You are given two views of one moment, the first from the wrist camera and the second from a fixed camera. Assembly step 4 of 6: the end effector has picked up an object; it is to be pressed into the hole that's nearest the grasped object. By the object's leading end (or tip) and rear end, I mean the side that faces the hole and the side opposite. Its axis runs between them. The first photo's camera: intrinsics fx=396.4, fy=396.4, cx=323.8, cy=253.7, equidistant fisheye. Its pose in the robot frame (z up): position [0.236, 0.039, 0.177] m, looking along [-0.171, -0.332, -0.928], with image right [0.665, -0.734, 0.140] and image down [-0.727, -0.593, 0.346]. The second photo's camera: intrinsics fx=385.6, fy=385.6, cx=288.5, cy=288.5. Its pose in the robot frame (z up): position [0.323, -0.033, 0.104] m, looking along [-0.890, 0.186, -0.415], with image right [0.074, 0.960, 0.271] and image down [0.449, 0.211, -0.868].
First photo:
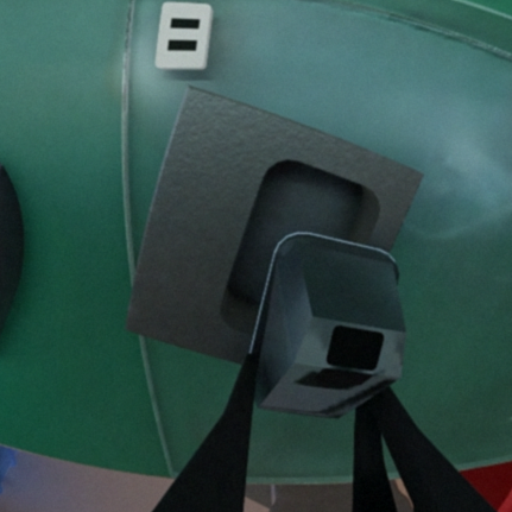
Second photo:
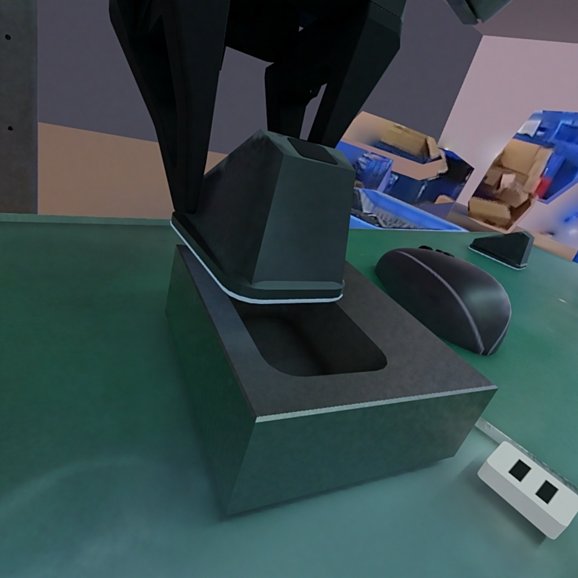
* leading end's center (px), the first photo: [316, 326]
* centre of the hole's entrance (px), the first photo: [297, 262]
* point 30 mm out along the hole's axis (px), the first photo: [304, 298]
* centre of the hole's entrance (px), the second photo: [292, 309]
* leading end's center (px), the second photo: [249, 257]
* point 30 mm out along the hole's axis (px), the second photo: [317, 232]
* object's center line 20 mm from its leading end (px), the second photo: [262, 205]
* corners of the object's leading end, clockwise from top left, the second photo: [164, 220], [259, 229], [351, 303], [232, 307]
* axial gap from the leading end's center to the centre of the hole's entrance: 10.8 mm
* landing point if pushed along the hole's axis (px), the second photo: [242, 283]
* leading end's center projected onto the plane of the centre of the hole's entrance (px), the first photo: [313, 312]
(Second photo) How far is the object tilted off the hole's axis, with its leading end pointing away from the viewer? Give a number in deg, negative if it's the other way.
-2
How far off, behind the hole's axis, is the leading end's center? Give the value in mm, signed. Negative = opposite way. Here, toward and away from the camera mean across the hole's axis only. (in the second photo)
9.2
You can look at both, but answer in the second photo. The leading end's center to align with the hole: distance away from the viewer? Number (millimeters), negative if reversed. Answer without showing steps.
-9.2
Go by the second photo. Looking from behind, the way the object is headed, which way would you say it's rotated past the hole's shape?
Counterclockwise.
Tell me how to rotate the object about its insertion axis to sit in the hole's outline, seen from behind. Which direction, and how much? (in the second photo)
Clockwise, 6 degrees
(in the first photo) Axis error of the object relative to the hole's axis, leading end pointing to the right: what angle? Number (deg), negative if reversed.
1
